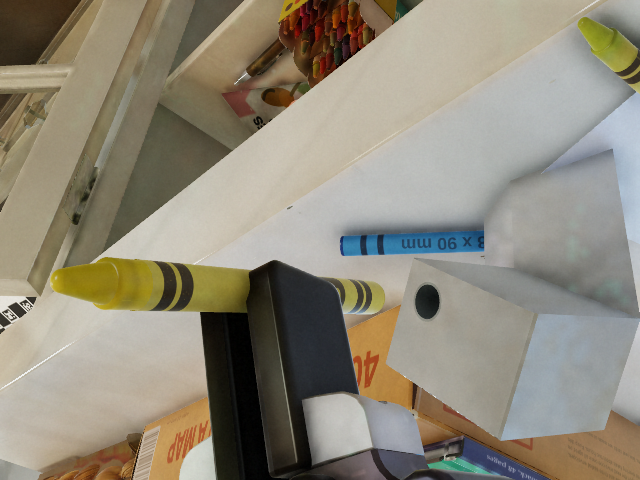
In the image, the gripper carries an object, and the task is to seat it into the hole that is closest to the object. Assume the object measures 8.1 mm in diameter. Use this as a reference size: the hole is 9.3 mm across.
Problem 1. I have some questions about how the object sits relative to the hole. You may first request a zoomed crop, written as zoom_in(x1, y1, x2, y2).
zoom_in(290, 200, 480, 390)
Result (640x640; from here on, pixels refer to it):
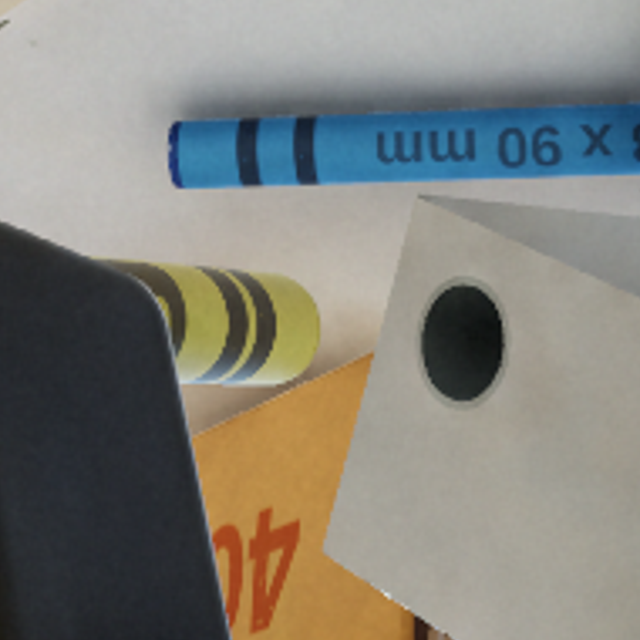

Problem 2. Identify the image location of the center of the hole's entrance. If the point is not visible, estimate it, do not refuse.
(461, 342)

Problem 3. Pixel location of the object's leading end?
(275, 328)

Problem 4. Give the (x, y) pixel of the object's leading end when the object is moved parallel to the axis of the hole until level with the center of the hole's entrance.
(496, 342)

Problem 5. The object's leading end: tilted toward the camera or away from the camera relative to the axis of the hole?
Away

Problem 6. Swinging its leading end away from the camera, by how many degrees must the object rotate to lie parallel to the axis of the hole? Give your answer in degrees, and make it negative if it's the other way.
-21

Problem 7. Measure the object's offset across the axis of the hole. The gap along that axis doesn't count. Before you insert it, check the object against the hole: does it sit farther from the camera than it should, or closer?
Closer

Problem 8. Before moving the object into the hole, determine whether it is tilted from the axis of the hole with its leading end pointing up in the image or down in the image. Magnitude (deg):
0 degrees
